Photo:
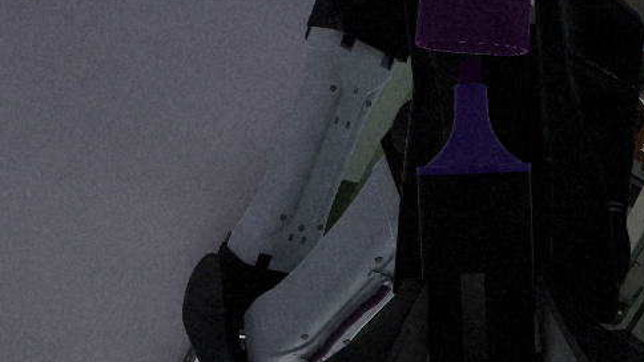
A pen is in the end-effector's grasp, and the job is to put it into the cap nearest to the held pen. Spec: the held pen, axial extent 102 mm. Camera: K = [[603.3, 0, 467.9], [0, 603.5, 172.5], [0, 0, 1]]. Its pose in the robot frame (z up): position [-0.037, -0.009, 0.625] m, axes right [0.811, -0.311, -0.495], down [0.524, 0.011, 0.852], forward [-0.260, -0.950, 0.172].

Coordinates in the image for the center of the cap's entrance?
(471, 48)

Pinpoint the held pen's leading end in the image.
(469, 58)

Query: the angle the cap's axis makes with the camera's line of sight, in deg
81°

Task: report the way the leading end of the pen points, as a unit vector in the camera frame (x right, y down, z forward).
[-0.04, -1.00, -0.02]

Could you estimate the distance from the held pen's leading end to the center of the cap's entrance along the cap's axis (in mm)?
2 mm

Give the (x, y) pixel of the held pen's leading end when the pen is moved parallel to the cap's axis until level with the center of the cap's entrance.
(470, 49)

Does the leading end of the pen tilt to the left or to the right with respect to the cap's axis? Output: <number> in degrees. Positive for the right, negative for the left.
-7

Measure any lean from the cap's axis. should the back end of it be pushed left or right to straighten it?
left

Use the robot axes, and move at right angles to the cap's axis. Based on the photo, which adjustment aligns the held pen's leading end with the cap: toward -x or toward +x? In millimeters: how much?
+x, 1 mm

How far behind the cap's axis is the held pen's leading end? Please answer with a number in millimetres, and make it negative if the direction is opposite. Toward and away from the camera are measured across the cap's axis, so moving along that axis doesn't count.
+2

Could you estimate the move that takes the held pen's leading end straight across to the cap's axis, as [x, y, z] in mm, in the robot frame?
[0.7, 1.8, -0.4]

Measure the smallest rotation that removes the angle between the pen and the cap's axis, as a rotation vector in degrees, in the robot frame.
[-1, -7, 1]

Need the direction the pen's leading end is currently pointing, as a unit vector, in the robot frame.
[-0.55, 0.02, -0.84]
